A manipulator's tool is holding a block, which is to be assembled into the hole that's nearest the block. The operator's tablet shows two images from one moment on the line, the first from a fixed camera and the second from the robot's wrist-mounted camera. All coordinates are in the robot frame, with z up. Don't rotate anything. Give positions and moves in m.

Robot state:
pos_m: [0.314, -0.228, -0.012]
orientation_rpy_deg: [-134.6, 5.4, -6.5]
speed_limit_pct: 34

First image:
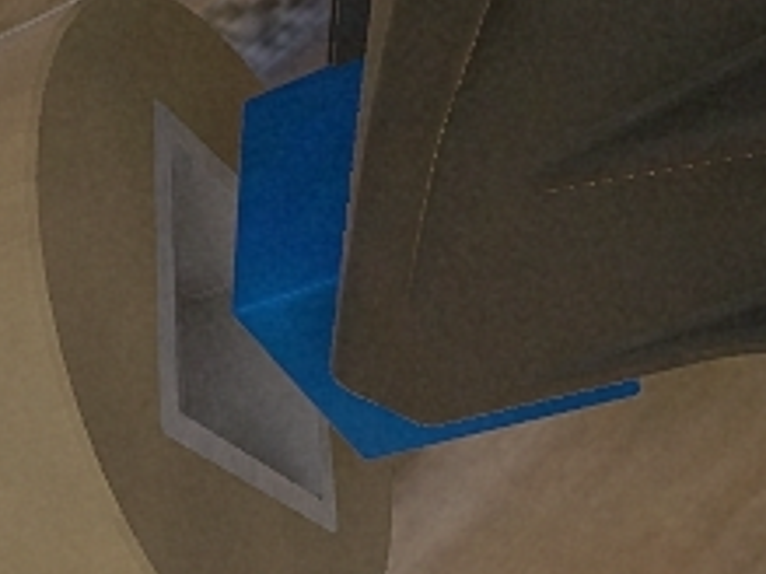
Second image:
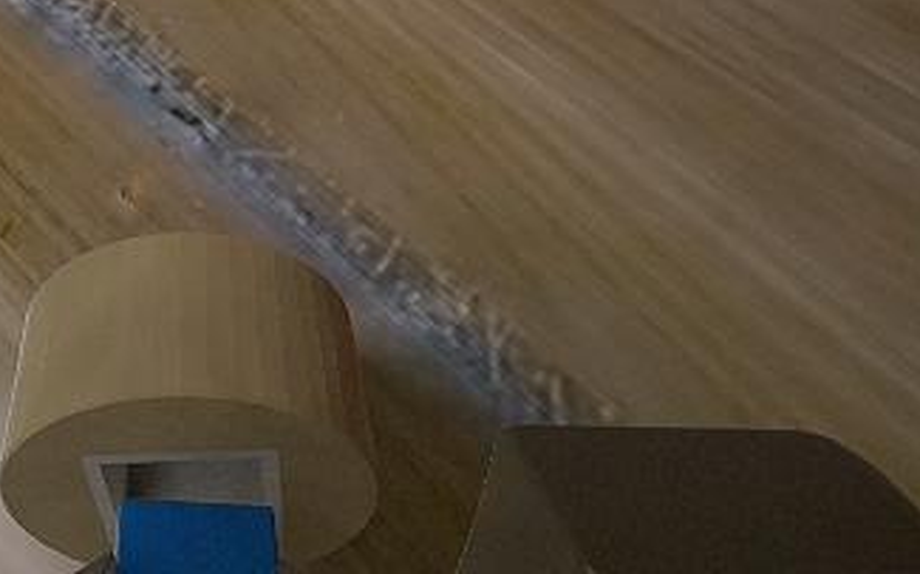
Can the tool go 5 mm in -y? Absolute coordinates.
[0.314, -0.233, -0.012]
